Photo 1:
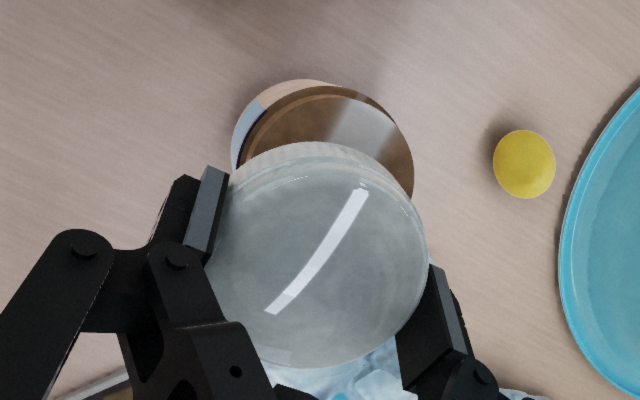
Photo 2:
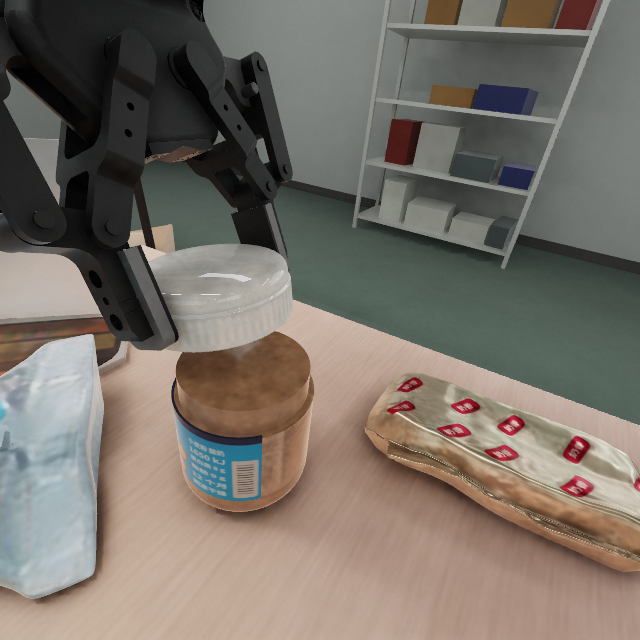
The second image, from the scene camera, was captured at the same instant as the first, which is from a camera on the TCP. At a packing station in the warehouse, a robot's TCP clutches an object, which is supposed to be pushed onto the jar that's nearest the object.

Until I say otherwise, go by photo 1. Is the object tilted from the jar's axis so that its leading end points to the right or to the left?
right

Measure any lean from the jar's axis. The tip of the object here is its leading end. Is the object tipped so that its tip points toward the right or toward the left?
Its tip points toward the right.

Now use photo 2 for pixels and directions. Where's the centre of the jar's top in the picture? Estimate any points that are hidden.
[245, 362]

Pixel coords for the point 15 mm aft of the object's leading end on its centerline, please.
[213, 283]

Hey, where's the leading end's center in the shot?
[219, 312]

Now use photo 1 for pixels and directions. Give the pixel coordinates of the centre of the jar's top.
[333, 184]

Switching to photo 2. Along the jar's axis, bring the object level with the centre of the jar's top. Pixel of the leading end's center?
[220, 344]

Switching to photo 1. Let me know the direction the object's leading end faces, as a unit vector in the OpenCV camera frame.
[-0.13, -0.40, 0.91]

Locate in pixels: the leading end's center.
[309, 242]

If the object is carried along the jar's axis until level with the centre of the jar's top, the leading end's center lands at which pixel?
[300, 225]

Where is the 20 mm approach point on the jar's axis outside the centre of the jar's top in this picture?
[346, 199]

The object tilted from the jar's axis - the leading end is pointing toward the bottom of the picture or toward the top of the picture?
up

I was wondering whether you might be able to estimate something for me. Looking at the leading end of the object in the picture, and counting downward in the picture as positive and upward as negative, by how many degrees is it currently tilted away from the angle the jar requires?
-7.8°

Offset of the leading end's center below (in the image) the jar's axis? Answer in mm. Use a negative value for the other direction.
15

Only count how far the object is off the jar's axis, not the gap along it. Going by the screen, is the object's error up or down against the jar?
The error is down on the screen.

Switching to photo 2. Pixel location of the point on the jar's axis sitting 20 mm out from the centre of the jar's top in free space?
[245, 327]
